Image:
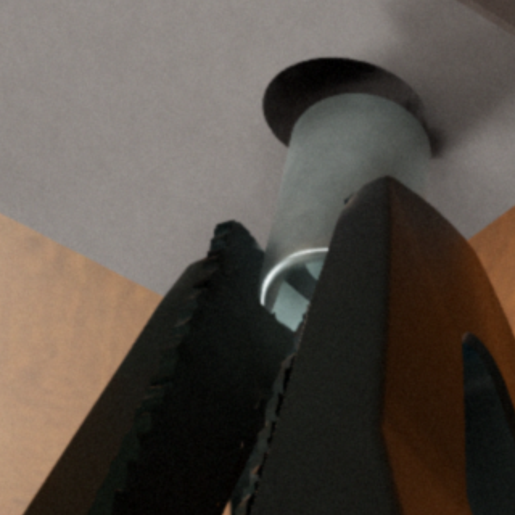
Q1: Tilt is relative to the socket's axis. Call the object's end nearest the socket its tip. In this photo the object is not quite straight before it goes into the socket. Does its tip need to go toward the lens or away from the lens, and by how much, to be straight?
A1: Toward the lens, 11°
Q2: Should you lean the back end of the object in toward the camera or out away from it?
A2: away
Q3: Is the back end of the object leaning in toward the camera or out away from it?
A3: toward
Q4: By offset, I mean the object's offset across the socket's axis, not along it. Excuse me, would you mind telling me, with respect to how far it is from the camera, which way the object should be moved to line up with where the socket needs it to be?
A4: Nearer the camera
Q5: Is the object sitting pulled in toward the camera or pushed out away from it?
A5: Pushed out away from the camera, 2 mm.
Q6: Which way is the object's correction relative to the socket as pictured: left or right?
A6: Left
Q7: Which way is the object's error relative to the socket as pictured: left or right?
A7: Right
